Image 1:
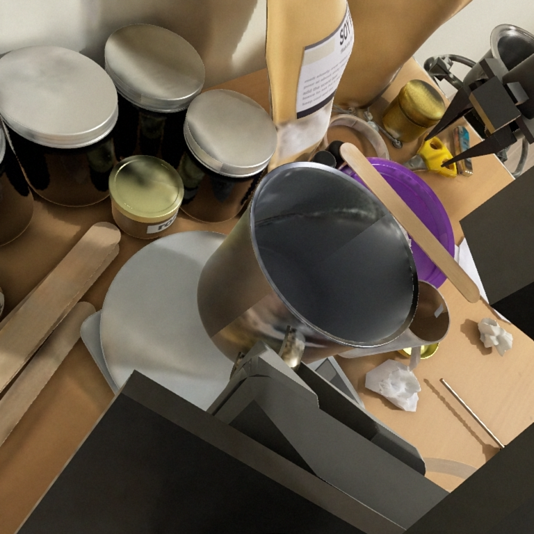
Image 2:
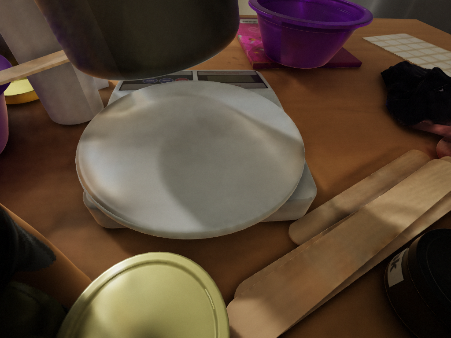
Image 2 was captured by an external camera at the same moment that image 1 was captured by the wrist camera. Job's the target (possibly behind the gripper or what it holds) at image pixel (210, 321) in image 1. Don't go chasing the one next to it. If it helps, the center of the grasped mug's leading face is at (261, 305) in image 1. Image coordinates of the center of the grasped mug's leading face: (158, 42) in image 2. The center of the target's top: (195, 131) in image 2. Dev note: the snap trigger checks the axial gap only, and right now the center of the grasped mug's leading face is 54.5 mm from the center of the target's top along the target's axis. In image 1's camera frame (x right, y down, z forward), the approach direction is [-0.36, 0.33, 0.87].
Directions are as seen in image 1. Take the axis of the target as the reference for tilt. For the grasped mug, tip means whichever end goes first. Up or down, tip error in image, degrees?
Down 6.6°

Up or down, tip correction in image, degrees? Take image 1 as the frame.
Up 6.6°

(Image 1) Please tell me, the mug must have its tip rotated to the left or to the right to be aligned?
To the right.

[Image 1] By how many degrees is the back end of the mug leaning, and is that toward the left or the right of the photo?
7.1°, toward the right.

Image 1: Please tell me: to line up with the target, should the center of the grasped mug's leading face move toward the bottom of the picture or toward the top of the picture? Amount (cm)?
down, 0.2 cm
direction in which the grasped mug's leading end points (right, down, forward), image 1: [-0.47, 0.42, 0.78]
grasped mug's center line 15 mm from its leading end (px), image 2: (149, 12)
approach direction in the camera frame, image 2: [-0.06, 0.68, 0.74]
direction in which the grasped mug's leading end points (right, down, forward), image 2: [0.11, 0.65, 0.75]
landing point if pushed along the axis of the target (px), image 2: (170, 121)
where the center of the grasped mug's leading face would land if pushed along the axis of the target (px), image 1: (238, 321)
